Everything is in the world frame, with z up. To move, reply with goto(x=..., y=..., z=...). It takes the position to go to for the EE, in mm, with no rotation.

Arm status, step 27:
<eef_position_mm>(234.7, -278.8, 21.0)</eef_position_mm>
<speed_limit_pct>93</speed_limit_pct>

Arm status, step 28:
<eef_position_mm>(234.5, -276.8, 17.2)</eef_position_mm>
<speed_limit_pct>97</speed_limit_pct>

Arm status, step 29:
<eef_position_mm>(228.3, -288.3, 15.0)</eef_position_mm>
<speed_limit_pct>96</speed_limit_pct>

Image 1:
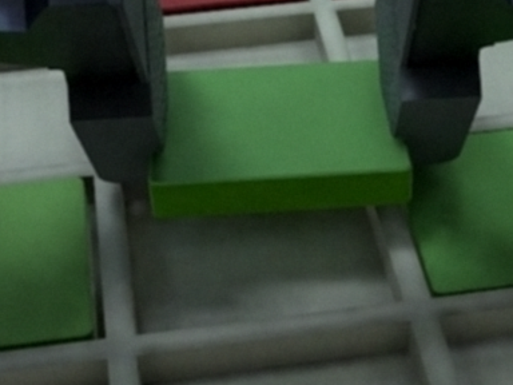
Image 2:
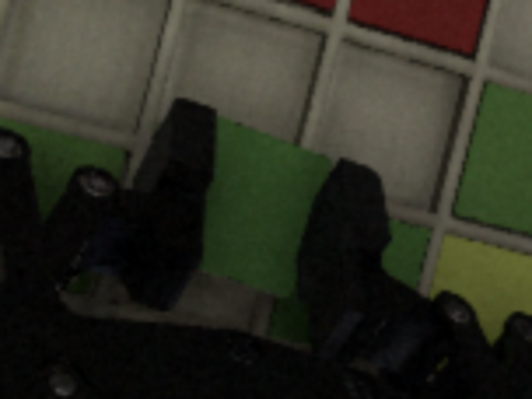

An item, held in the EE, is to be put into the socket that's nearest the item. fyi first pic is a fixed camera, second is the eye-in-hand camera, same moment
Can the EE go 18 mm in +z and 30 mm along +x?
goto(x=258.3, y=-288.3, z=33.0)

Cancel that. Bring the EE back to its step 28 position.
goto(x=234.5, y=-276.8, z=17.2)
